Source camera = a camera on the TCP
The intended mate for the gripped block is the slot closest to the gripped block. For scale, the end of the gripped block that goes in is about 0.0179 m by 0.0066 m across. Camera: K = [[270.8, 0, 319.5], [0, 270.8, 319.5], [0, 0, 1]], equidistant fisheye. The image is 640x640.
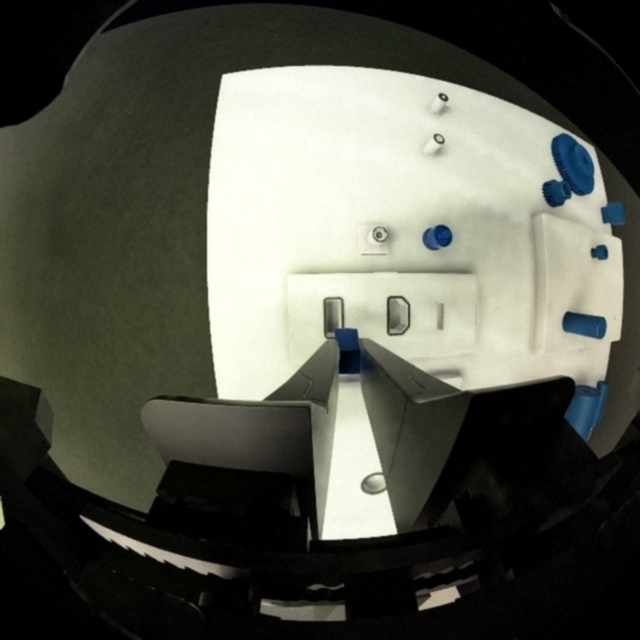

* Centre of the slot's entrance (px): (333, 318)
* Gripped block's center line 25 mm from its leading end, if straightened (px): (351, 360)

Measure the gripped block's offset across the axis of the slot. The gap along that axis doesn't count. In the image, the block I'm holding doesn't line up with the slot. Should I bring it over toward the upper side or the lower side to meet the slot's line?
upper

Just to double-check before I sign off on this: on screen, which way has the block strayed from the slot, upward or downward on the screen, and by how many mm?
Downward, 11 mm
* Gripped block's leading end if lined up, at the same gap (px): (337, 323)

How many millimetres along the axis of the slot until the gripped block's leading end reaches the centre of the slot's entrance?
Hard to tell when looking along the axis: about 20 to 36 mm. A side view would settle it.
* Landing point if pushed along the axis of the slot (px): (339, 338)
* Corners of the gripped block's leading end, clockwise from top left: (337, 328), (351, 327), (351, 364), (337, 364)
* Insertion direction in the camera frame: [-0.03, -0.12, 0.99]
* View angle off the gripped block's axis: 14°

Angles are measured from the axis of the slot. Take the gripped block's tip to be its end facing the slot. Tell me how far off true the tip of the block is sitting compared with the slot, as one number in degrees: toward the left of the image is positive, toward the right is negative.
-3°

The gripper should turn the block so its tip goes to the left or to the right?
So the tip goes to the left.
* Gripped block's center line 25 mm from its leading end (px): (348, 361)
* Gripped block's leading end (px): (344, 346)
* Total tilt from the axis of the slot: 3°
